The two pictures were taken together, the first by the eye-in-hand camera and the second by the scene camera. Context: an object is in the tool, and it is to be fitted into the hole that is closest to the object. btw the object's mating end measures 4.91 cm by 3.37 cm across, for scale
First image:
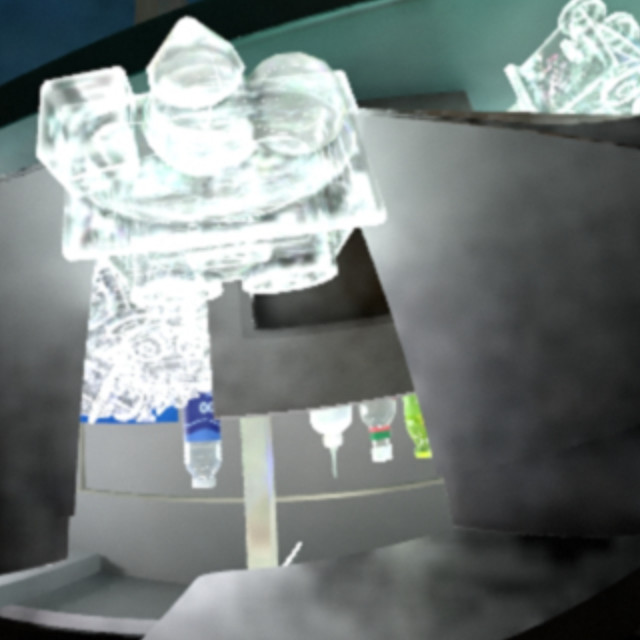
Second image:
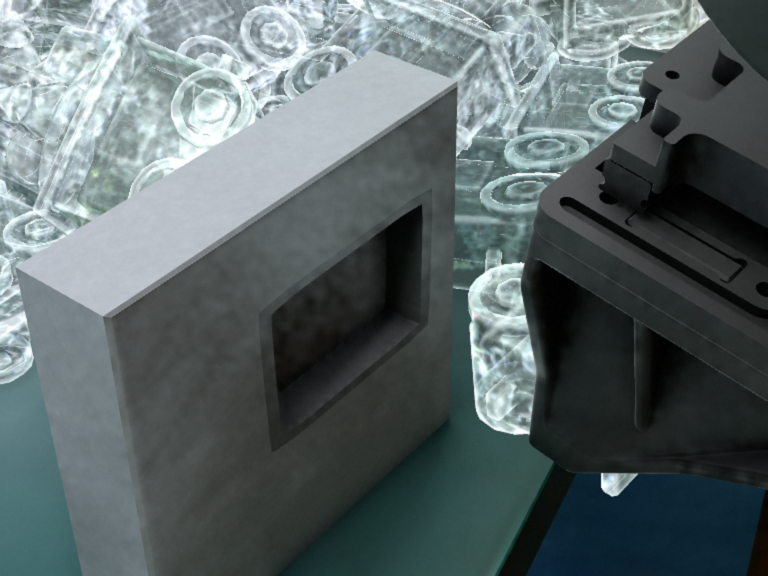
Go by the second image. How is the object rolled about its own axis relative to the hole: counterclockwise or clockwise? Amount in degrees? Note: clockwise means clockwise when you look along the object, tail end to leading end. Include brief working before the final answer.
Across its leading end, its midline runs from (512, 247) to (515, 355)
Matched to the hole, that would run from (514, 245) to (514, 357)
So it's rolled about 2° counterclockwise
So: 2° counterclockwise
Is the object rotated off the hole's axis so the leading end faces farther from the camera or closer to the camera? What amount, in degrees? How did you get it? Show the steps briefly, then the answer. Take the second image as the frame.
Leading end at (514, 303)
10 mm back along its center line: (549, 317)
If it were straight, that would be at (550, 319)
The difference has a component of 0.9 px closer to the camera
At about 1.72 px/mm, that's 0.9 / 1.72 = 0.5 mm
Its tail end leans asin(0.5 / 10) = 3° that way, so its leading end points farther from the camera
So: 3° farther
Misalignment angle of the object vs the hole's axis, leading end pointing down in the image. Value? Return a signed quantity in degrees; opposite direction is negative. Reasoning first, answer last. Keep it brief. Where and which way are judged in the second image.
Leading end at (514, 303)
10 mm back along its center line: (549, 317)
If it were straight, that would be at (550, 319)
The difference has a component of 1.2 px up in the image
At about 4.33 px/mm, that's 1.2 / 4.33 = 0.3 mm
Its tail end leans asin(0.3 / 10) = 2° that way, so its leading end points down in the image
So: 2
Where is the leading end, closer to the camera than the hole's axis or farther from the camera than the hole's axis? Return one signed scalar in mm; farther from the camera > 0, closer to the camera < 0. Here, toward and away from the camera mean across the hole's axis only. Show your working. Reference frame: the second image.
The second image: leading end at (514, 303), hole at (352, 318)
The first image: leading end at (228, 238), hole at (332, 263)
Let g be the gap along the axis, d the offset away from the second image's camera, and s the offset downward in the second image
s ≈ -19.3 mm
In the second image it looks 32.3 mm out along the axis: 0.86 g + 0.51 d + 0.02 s = 32.3
In the first image it looks -27.7 mm across the axis (right is positive): -0.96 d + 0.29 s = -27.7
Solving: g = 24.4 mm, d = 23.0 mm
So: 23.0
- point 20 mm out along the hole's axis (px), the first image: (340, 239)
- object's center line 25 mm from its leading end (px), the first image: (218, 201)
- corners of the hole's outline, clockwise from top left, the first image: (243, 218), (399, 198), (424, 308), (254, 332)
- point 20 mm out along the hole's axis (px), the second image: (422, 352)
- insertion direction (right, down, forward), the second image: [-0.78, -0.37, 0.50]
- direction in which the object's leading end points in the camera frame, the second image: [-0.77, -0.34, 0.54]
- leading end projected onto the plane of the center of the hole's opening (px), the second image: (431, 265)
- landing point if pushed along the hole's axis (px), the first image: (235, 266)
